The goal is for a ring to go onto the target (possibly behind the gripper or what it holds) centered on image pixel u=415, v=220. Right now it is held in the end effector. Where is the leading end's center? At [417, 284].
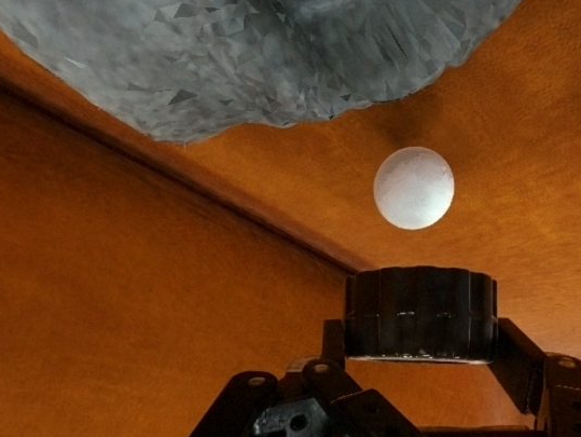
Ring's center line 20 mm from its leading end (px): [417, 332]
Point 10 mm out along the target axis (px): [416, 239]
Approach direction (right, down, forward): [0.02, -0.90, 0.43]
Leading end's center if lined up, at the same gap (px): [419, 286]
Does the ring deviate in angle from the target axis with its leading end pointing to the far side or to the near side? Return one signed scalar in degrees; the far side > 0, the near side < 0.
-15
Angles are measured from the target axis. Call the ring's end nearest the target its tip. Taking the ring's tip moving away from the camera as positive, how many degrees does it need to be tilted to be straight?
15°
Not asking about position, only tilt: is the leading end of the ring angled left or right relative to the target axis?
Right
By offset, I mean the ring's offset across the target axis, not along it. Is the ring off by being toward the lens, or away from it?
Toward the lens, 2.7 mm.
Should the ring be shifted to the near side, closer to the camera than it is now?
No
